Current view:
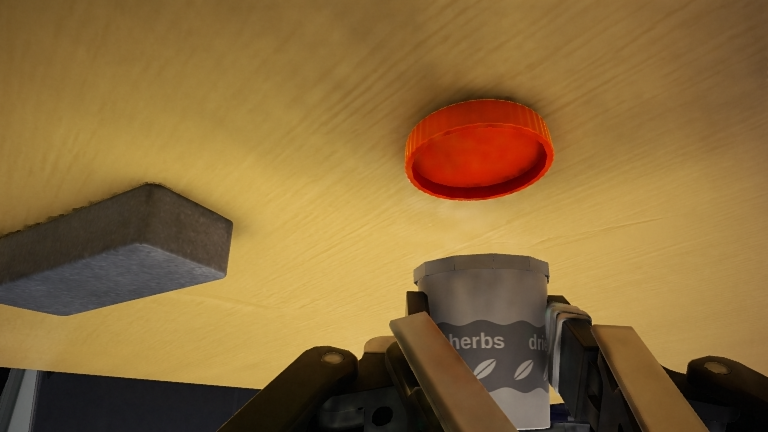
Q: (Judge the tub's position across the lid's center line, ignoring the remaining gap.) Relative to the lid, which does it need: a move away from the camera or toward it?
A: toward
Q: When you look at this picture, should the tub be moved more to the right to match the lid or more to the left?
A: right
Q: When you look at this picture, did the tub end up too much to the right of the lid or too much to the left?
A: left
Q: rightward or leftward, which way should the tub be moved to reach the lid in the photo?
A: rightward
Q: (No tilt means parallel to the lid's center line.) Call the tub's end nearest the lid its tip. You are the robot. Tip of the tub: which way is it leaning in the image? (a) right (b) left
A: a
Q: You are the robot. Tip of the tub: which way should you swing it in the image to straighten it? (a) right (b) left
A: b
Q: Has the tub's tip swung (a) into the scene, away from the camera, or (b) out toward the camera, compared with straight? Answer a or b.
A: b
